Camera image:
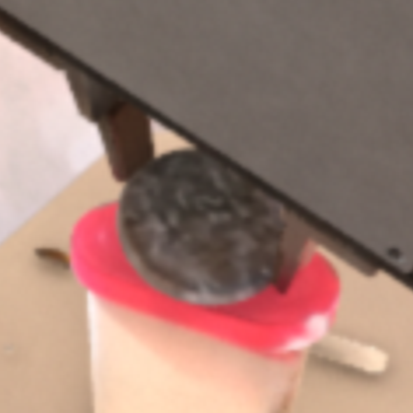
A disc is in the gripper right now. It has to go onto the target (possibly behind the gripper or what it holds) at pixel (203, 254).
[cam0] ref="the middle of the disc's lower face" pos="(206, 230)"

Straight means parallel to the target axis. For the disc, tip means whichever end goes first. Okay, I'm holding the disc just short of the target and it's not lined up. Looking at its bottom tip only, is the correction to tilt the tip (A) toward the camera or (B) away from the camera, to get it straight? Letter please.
A

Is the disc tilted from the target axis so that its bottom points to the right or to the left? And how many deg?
9° left

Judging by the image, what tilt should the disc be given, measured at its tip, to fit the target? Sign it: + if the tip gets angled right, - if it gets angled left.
9°

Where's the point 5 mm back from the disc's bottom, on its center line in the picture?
(209, 221)

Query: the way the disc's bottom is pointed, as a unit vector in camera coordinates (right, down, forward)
[-0.20, 0.58, 0.79]

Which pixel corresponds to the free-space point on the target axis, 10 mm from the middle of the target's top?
(205, 232)

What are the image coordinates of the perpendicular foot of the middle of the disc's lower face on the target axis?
(205, 230)

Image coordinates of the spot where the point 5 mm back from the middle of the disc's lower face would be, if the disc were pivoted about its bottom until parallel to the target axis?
(207, 218)

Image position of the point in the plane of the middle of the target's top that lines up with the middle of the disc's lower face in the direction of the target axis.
(204, 253)
